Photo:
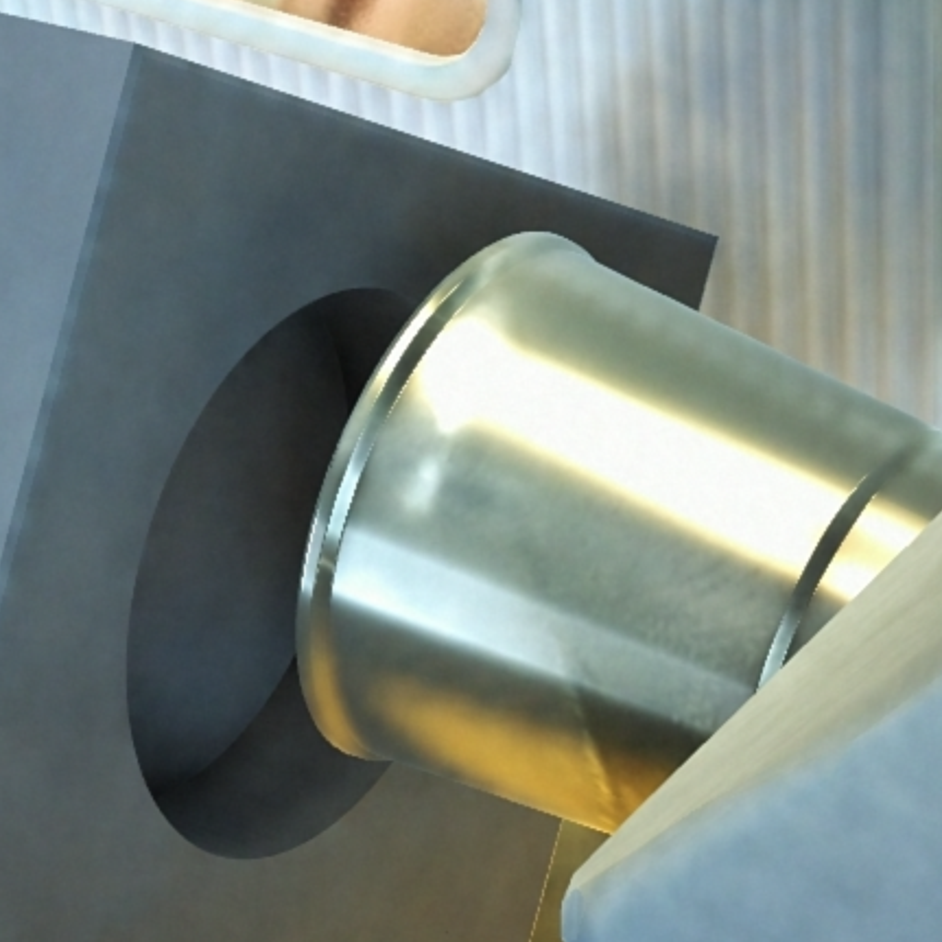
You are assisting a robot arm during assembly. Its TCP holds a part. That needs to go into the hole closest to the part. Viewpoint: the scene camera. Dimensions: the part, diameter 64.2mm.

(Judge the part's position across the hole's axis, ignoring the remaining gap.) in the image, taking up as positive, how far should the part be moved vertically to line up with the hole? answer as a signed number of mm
-13.6 mm
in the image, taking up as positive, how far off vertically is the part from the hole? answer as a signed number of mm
+13.6 mm
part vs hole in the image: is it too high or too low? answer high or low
high
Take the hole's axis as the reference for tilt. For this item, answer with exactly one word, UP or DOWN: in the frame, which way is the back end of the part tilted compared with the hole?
DOWN
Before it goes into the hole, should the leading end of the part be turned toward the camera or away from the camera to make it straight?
away
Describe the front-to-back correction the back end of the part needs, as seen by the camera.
Leaning toward the camera
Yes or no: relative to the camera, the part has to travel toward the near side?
Yes
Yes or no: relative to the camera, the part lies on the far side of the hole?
Yes
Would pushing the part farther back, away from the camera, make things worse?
Yes
